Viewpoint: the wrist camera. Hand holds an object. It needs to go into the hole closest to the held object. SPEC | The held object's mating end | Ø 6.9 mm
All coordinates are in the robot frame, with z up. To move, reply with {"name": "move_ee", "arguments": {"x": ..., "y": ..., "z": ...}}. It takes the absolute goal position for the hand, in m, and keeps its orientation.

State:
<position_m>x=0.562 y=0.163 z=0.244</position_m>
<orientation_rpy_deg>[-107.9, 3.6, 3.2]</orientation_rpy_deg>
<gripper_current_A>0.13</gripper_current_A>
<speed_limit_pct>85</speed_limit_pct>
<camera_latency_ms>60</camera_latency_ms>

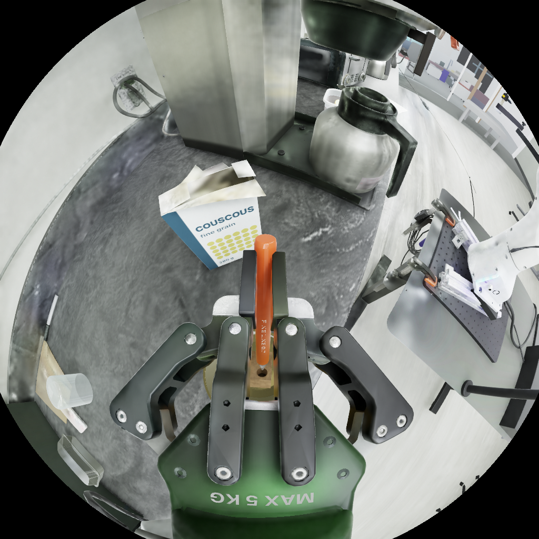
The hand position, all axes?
x=0.562 y=0.163 z=0.244
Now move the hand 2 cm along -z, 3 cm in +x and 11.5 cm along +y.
{"name": "move_ee", "arguments": {"x": 0.592, "y": 0.278, "z": 0.224}}
